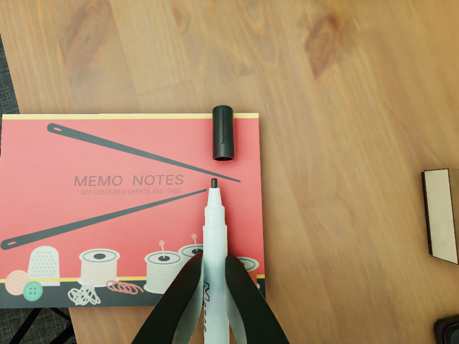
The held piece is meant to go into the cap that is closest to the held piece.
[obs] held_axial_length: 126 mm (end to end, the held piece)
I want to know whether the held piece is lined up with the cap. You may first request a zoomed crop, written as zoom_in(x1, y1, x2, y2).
zoom_in(150, 140, 260, 250)
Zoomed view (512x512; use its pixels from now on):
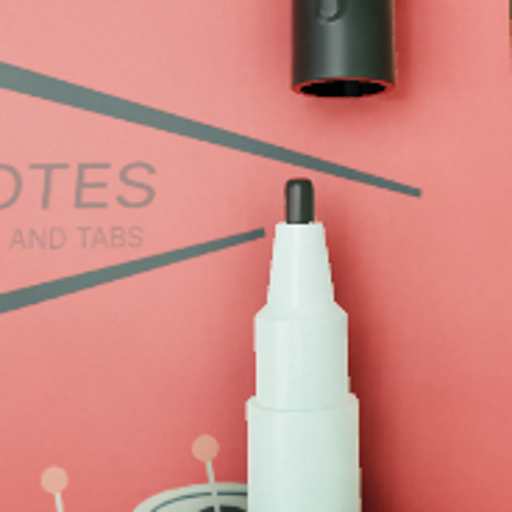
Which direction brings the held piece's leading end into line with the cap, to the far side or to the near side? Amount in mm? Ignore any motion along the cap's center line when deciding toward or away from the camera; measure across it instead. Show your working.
Leading end at [298, 178], cap at [343, 88]
Gap along the axis ≈ 13.6 mm
Pushed straight in, it lands at [297, 77]
Its miss has a component of 11.9 px to the near side
Scale that way ≈ 1.46 px/mm
Offset = 11.9 / 1.46 = 8.2 mm
So: Far side, 8.2 mm
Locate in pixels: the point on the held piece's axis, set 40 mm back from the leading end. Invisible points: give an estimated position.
[303, 483]
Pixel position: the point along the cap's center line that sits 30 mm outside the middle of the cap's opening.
[347, 301]
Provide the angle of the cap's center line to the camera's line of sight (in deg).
79°
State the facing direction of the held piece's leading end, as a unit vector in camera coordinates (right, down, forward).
[-0.02, -1.00, 0.03]
